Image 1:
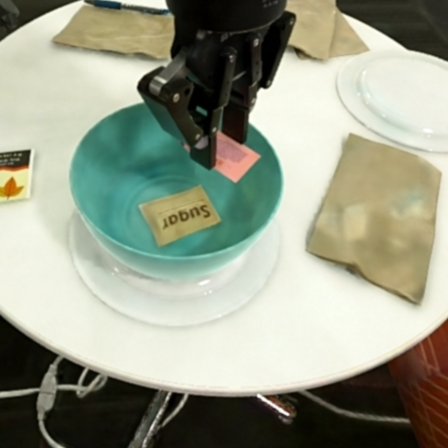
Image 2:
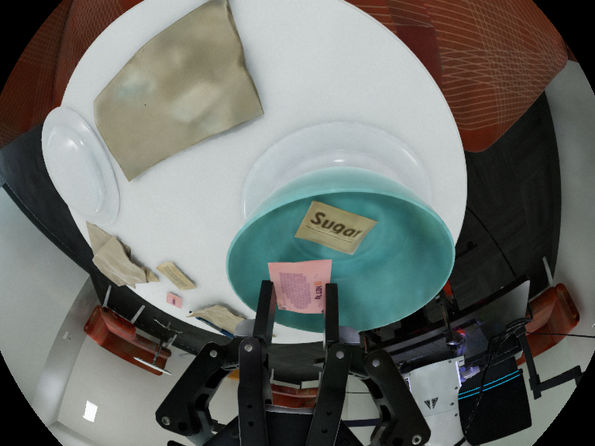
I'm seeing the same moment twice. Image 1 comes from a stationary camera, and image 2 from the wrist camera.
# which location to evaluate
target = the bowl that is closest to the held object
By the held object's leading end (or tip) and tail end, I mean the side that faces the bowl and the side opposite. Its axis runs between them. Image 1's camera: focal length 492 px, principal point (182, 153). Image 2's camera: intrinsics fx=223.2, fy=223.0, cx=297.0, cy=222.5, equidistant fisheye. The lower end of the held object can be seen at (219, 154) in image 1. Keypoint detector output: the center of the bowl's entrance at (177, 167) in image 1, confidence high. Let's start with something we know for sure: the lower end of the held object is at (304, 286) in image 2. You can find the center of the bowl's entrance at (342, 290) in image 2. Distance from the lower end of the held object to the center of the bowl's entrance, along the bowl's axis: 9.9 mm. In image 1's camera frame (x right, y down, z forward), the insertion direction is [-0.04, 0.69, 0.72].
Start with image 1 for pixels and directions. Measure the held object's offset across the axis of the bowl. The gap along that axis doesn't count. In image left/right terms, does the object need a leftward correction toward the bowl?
Yes
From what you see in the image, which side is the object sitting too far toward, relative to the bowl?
The right
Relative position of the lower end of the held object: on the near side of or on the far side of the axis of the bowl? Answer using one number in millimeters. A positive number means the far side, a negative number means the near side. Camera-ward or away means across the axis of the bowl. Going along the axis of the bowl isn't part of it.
8.5
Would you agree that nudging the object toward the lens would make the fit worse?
No
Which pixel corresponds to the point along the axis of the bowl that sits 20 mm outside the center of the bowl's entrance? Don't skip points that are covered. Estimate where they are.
(177, 149)
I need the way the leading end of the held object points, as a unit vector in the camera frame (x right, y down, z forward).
[-0.03, 0.69, 0.72]
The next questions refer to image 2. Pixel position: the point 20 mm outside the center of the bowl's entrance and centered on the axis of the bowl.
(343, 315)
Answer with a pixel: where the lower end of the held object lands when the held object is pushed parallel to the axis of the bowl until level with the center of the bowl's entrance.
(305, 273)
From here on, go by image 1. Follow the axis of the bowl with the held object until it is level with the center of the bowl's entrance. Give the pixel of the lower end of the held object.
(218, 162)
